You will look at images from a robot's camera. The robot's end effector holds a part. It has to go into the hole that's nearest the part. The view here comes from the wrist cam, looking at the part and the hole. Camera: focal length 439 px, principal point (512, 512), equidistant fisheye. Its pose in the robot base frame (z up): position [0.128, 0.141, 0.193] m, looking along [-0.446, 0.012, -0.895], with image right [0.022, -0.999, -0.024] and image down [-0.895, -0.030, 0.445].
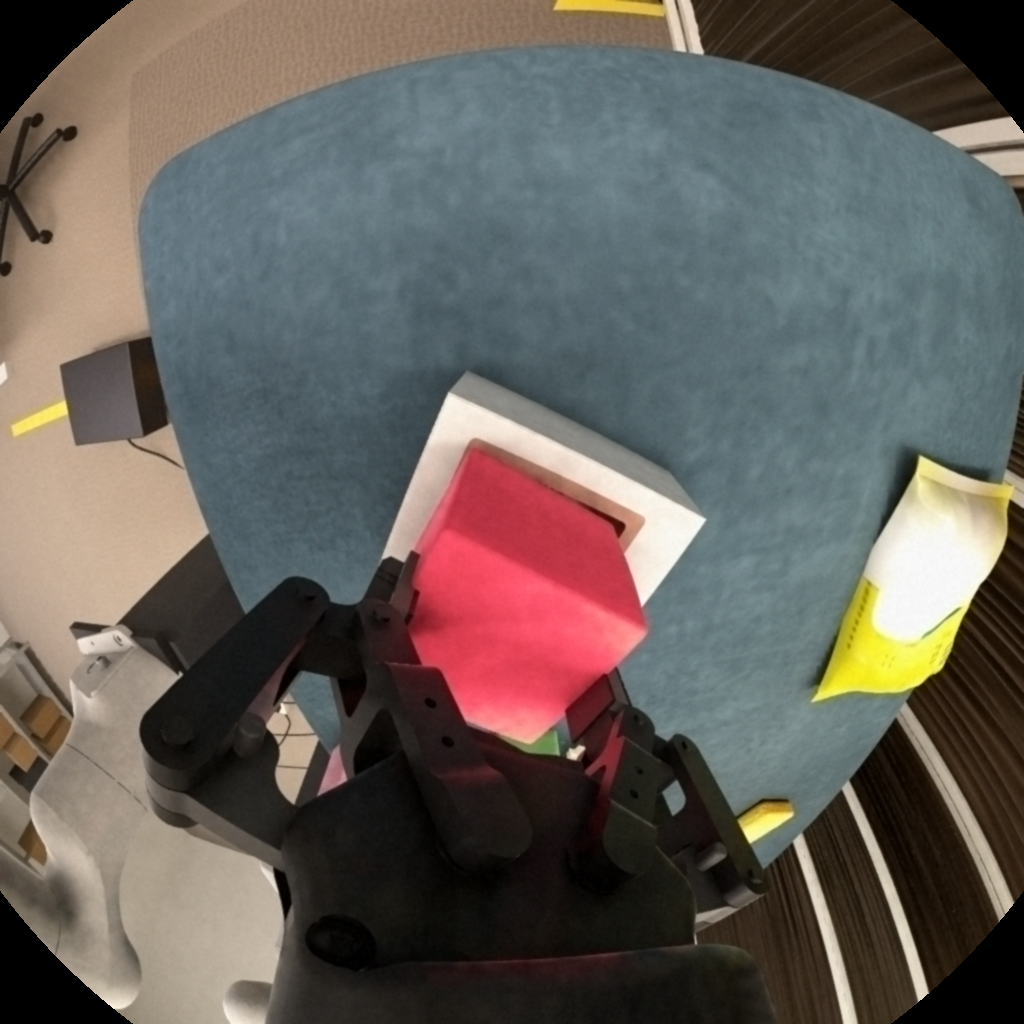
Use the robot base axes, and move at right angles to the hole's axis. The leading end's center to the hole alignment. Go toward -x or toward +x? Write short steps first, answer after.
Move to the right ≈ 7.1 mm, along [-0.01, -1.00, 0.00]
Move further from the camera ≈ 5.6 mm, along [-1.00, 0.01, 0.00]
x: 7.1 × -0.01 + 5.6 × -1.0 = -5.7 mm
Final answer: -x
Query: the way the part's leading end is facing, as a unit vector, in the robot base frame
[0.01, -0.01, -1.00]
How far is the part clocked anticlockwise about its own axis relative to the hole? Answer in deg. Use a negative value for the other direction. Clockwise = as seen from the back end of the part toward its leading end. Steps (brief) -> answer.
Across its leading end, its midline runs from (435, 510) to (569, 579)
Matched to the hole, that would run from (432, 516) to (572, 575)
So it's rolled about 5° clockwise
Final answer: -5
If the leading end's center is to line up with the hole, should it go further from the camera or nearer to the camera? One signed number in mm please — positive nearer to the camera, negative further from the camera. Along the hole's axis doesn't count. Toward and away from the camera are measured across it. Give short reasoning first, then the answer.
Leading end at (505, 547), hole at (520, 555)
Gap along the axis ≈ 2.3 mm
Pushed straight in, it lands at (505, 544)
Its miss has a component of 10.6 px nearer to the camera
Scale that way ≈ 1.89 px/mm
Offset = 10.6 / 1.89 = 5.6 mm
Final answer: -5.6
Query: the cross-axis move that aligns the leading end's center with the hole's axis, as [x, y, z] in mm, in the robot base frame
[-5.7, -7.0, 0.0]
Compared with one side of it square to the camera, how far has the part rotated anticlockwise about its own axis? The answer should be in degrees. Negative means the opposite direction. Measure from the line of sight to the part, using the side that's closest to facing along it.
-26
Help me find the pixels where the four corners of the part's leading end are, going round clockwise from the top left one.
(473, 444), (614, 523), (530, 627), (404, 567)
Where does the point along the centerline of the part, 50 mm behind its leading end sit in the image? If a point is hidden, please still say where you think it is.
(498, 621)
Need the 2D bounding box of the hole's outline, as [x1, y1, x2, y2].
[421, 455, 628, 634]
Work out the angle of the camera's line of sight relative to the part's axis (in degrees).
32°
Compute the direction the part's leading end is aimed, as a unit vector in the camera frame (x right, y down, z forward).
[0.03, -0.45, 0.89]
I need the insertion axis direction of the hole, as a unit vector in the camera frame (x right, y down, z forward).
[0.02, -0.45, 0.90]
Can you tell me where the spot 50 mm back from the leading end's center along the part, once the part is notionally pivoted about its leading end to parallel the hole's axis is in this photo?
(499, 620)
